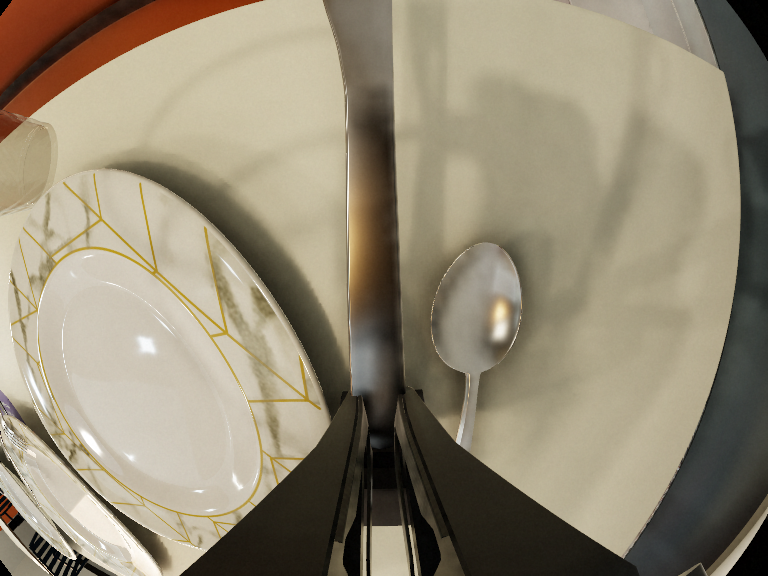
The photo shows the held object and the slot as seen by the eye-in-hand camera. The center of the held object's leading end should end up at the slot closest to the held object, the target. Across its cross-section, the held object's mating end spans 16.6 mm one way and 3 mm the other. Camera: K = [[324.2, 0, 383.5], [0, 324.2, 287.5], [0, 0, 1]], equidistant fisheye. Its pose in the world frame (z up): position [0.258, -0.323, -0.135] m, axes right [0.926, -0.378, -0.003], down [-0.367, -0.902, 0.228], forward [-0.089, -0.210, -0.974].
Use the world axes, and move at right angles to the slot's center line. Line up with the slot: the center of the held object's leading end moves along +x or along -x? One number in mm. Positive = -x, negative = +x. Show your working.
Move right ≈ 1.7 mm, along [0.94, -0.35, -0.04]
Move to the far side ≈ -3.9 mm, along [-0.03, 0.01, -1.00]
x: 1.7 × 0.94 + -3.9 × -0.03 = 1.7 mm
Final answer: -1.7
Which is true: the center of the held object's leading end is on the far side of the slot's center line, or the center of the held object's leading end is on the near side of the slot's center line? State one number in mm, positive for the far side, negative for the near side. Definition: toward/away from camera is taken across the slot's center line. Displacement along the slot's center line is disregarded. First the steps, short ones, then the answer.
Leading end at (380, 445), slot at (386, 459)
Gap along the axis ≈ 3.1 mm
Pushed straight in, it lands at (381, 452)
Its miss has a component of 7.5 px to the far side
Scale that way ≈ 1.93 px/mm
Offset = 7.5 / 1.93 = 3.9 mm
Final answer: +3.9
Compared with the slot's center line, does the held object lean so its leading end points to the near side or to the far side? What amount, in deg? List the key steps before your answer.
If it were straight, the held object would be seen about 49° from end-on
It's seen about 37° from end-on
Its back end leans 49 - 37 = 12° to the near side, so its leading end points to the far side
Final answer: 12° to the far side
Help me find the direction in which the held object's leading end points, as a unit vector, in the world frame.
[-0.35, -0.92, -0.20]
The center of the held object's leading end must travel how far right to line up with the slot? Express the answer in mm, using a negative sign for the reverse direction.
+1.7
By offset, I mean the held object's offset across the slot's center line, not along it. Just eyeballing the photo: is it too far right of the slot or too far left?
It's too far left.
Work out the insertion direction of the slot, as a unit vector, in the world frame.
[-0.35, -0.94, 0.00]
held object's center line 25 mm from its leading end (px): (377, 393)
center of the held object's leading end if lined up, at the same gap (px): (386, 453)
